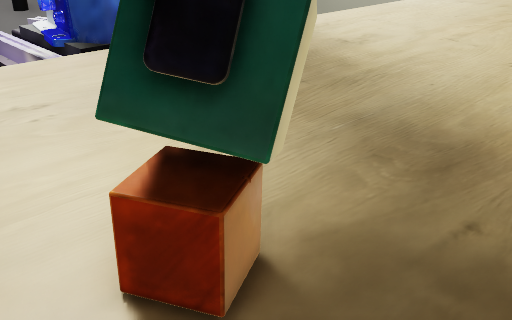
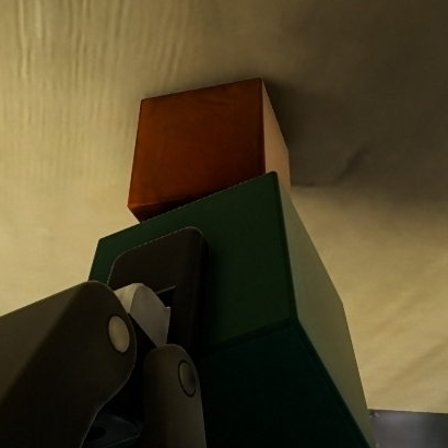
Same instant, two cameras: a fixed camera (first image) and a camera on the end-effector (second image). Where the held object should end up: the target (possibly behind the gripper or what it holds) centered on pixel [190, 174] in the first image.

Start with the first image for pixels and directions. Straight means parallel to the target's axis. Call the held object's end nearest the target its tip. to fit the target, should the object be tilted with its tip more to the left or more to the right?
right
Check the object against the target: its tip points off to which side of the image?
Left
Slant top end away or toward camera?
toward
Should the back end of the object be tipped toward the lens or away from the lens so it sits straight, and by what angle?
Toward the lens, 17°
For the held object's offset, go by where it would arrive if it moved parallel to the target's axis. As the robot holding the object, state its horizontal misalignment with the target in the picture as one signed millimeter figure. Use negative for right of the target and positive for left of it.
-3.8 mm
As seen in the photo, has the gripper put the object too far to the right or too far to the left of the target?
It has put it too far to the right.
